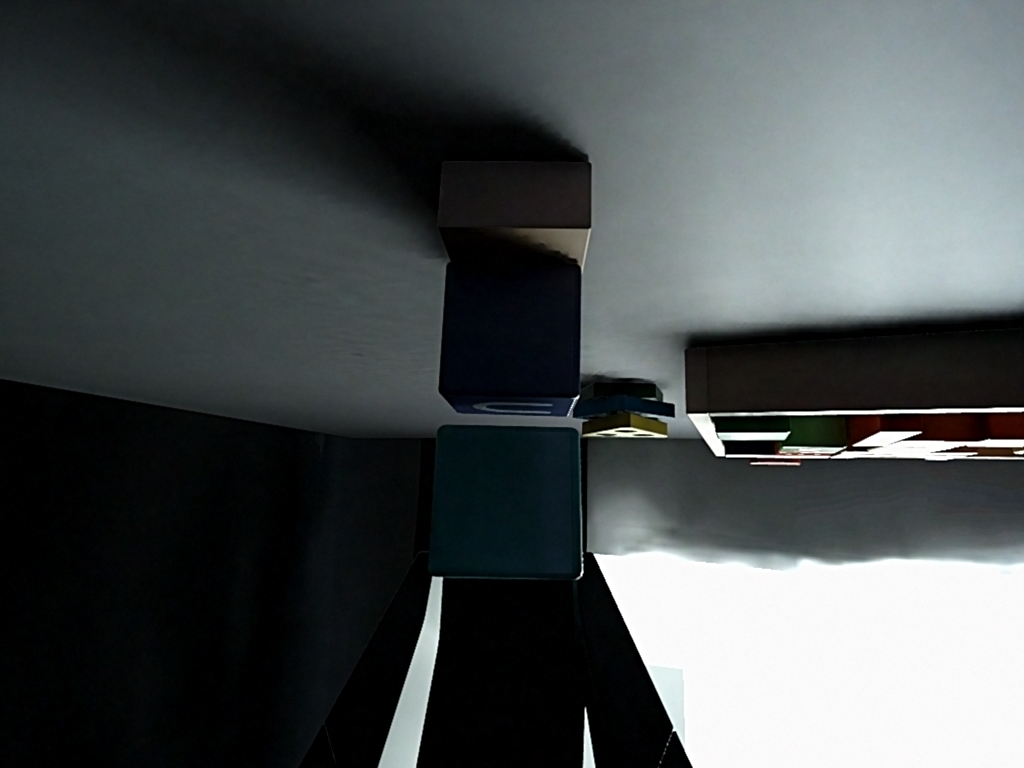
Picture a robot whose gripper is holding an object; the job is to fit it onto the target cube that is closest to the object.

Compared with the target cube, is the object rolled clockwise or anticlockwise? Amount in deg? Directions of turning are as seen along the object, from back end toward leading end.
3° clockwise

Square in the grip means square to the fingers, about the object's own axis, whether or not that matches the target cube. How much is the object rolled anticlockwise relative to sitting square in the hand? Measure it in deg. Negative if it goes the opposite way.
-3

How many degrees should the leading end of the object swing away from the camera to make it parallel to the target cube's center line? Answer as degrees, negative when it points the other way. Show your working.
If it were straight, the object would be seen about 85° from end-on
It's seen about 77° from end-on
Its back end leans 85 - 77 = 8° nearer to the camera, so its leading end points further from the camera
So: -8

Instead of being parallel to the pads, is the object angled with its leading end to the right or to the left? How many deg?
1° right

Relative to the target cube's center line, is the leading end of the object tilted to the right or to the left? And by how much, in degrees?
1° left

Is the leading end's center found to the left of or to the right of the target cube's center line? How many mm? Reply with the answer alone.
0.4 mm left

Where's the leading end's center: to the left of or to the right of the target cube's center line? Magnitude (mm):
0.4 mm left

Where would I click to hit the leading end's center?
[507, 440]

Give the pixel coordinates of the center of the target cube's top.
[510, 407]

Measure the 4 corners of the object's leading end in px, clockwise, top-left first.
[436, 422], [581, 425], [565, 454], [448, 452]

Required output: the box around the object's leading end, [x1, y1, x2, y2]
[436, 422, 581, 454]

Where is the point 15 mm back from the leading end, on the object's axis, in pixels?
[506, 507]

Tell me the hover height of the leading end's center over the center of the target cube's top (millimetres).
7.5

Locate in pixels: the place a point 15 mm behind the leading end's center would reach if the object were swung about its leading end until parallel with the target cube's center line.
[505, 508]

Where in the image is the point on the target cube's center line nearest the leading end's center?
[509, 440]

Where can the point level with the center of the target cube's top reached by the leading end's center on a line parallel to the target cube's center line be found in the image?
[509, 407]
